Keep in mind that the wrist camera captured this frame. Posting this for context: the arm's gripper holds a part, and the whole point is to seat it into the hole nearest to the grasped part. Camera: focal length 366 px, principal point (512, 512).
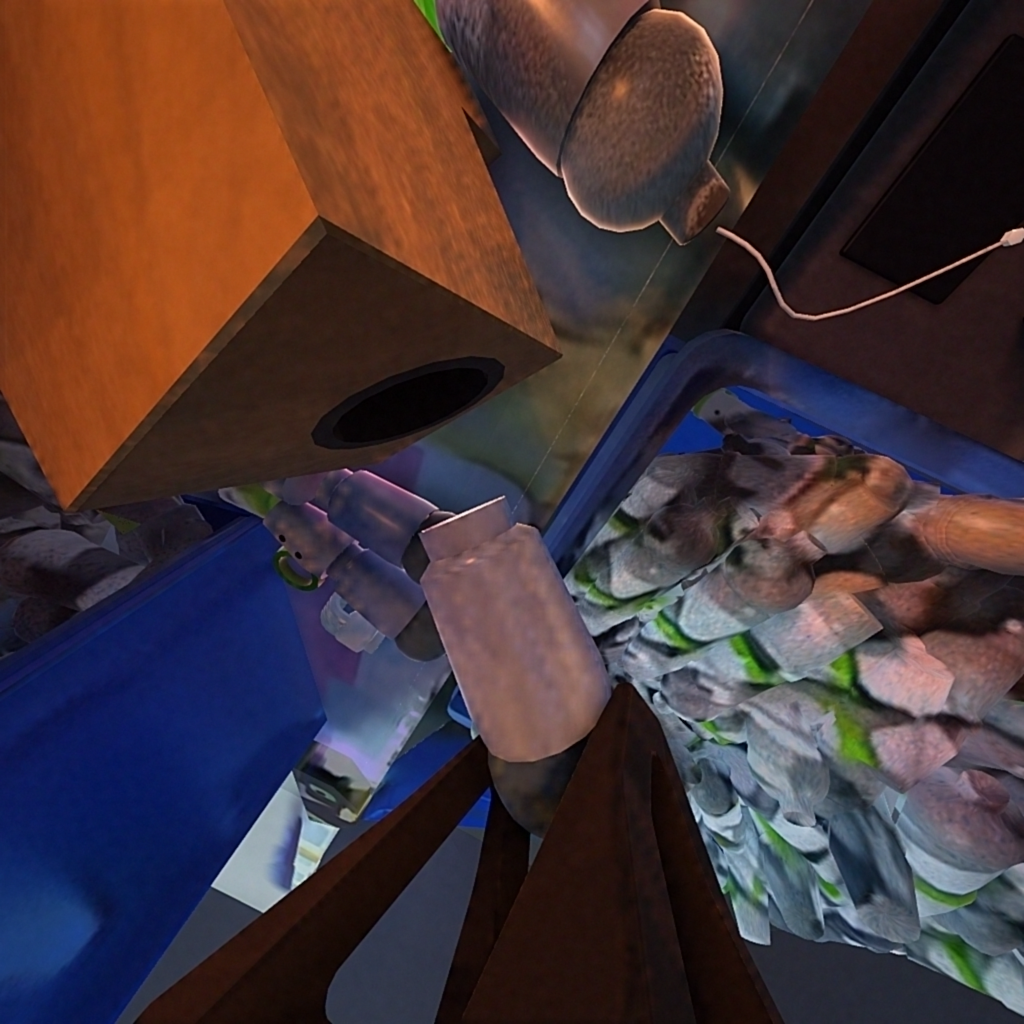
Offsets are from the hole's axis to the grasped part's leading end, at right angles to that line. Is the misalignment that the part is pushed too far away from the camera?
Yes

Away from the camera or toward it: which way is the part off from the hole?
away

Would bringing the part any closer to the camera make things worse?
No
